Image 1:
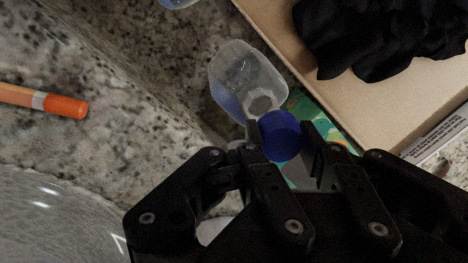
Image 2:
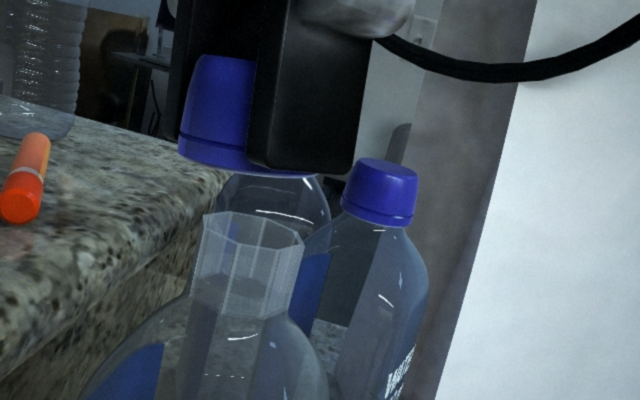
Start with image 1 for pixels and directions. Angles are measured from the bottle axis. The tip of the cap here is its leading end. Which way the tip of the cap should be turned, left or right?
It should be turned to the left.
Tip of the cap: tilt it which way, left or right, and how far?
6° to the left
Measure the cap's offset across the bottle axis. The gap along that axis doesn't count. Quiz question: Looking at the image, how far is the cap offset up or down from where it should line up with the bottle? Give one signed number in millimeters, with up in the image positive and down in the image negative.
-9 mm
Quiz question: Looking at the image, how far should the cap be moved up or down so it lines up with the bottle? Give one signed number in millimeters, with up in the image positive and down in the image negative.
+9 mm
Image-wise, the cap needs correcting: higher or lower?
Higher
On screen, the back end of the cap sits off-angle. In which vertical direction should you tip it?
Up
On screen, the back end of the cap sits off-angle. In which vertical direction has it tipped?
Down
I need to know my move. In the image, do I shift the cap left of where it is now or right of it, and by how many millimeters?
Left of it, 6 mm
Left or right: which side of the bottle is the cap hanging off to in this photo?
right
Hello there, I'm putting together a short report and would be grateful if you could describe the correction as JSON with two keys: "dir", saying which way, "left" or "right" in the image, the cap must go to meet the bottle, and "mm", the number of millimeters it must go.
{"dir": "left", "mm": 6}
